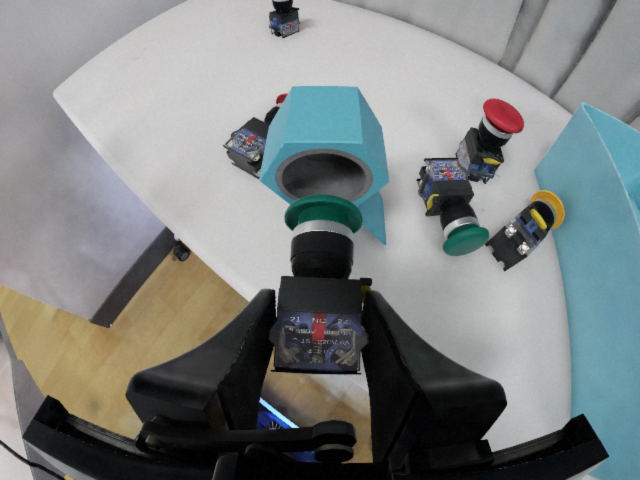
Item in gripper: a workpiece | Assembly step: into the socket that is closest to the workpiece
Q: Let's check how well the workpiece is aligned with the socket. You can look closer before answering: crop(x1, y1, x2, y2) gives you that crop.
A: crop(160, 100, 500, 440)
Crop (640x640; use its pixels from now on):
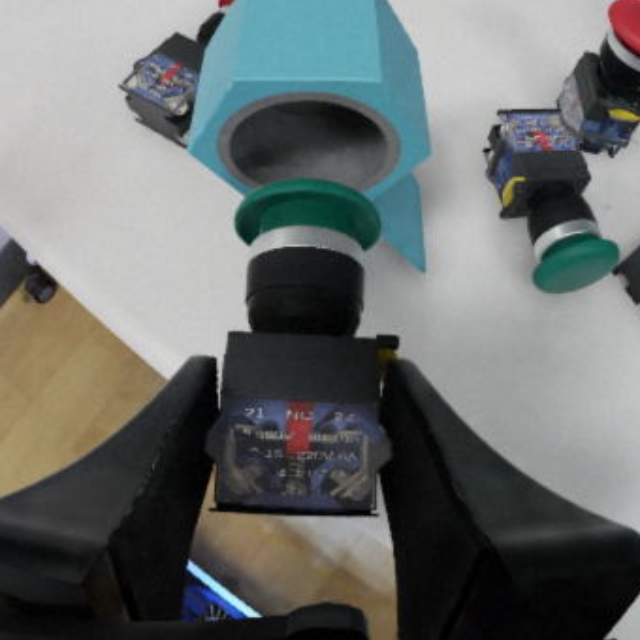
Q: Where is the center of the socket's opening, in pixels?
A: [308, 153]
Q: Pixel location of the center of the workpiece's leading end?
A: [308, 211]
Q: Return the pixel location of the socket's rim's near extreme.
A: [309, 100]
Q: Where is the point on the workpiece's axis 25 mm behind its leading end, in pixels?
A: [303, 299]
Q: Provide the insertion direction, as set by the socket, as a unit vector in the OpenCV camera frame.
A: [0.03, -0.91, 0.41]
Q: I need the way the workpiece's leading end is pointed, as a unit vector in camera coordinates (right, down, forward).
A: [0.05, -0.90, 0.43]
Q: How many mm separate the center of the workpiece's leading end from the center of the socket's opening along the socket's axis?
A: 16.3 mm
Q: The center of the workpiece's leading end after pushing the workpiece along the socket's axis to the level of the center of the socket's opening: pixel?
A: [309, 160]
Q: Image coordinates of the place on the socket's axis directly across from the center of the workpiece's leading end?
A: [307, 204]
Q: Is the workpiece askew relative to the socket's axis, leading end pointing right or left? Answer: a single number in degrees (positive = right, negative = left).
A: 1
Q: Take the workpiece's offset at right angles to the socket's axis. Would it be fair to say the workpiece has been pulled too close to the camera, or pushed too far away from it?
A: pushed
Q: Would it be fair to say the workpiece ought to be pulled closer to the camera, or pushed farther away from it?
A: pulled
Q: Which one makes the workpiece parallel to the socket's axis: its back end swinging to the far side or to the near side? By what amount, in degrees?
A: 1° to the far side
